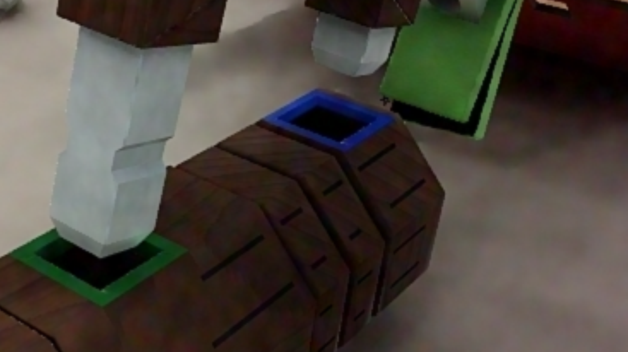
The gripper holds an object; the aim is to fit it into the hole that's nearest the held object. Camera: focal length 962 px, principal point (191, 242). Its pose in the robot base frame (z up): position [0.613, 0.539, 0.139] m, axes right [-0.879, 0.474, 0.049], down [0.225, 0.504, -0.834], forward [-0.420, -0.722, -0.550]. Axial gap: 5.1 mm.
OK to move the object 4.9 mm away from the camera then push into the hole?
No. Tilt the object's tail end 10 degrees left and 9 degrees towards the camera, pivoting on its bottom. Then make that move, and guide it straight in.

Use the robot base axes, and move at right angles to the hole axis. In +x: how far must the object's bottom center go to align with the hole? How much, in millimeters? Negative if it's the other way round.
-2.0

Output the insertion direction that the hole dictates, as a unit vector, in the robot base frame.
[0.00, 0.00, -1.00]

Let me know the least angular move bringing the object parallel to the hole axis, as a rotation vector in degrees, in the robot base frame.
[-4, 13, 0]

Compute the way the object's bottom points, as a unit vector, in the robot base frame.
[0.22, 0.06, -0.97]

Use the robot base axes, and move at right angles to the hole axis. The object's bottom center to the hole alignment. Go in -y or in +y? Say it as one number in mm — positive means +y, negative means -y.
-4.4
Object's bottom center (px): (98, 242)
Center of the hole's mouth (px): (98, 251)
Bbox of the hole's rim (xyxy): [37, 219, 159, 287]
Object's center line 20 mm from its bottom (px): (120, 122)
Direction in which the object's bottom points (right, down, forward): [-0.21, 0.89, 0.40]
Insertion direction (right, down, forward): [-0.05, 0.83, 0.55]
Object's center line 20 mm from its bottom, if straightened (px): (97, 127)
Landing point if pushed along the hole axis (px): (98, 268)
